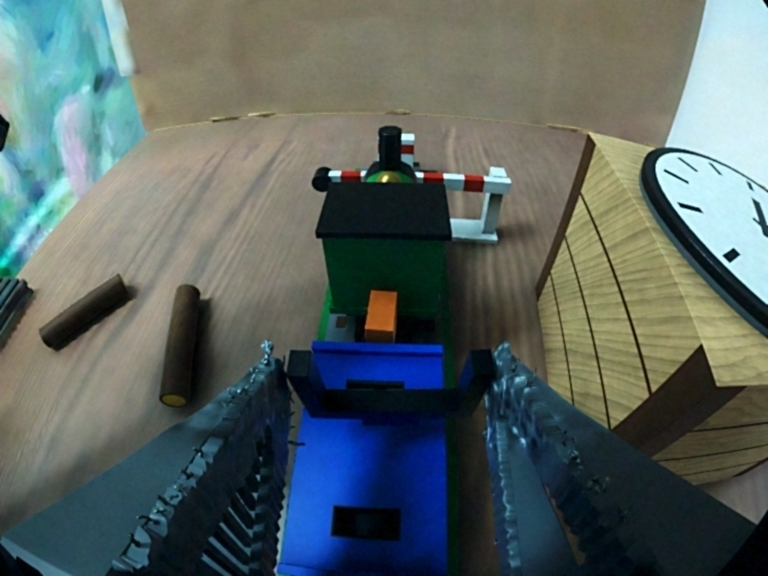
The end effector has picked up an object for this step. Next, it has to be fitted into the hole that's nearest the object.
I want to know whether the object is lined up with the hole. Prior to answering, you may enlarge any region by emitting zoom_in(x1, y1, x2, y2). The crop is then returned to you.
zoom_in(290, 300, 500, 510)
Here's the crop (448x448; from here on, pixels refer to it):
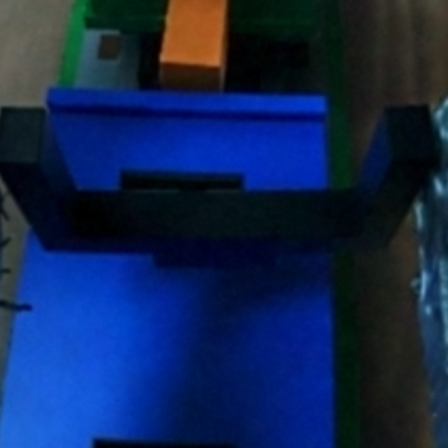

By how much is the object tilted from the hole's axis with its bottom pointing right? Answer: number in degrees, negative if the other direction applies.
1

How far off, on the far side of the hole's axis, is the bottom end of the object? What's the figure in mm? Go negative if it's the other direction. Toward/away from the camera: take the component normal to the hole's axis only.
-15.1

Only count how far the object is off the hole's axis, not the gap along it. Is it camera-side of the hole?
Yes.

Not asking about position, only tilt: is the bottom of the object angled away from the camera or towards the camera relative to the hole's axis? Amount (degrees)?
4 degrees away

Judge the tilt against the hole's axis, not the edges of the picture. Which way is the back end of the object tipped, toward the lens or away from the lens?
Toward the lens

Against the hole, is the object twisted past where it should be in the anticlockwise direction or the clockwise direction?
anticlockwise

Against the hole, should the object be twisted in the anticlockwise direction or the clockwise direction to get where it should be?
clockwise
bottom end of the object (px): [216, 249]
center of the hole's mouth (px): [180, 199]
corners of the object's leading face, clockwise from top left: [158, 229], [273, 228], [274, 269], [157, 270]
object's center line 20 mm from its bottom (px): [215, 206]
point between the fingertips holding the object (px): [215, 169]
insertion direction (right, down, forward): [0.01, 0.68, 0.74]
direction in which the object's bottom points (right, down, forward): [0.02, 0.62, 0.79]
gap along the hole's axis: 10.8 mm
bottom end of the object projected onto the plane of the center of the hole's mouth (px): [215, 272]
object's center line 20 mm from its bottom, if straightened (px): [216, 197]
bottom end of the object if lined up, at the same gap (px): [178, 172]
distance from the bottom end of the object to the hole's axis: 16.3 mm
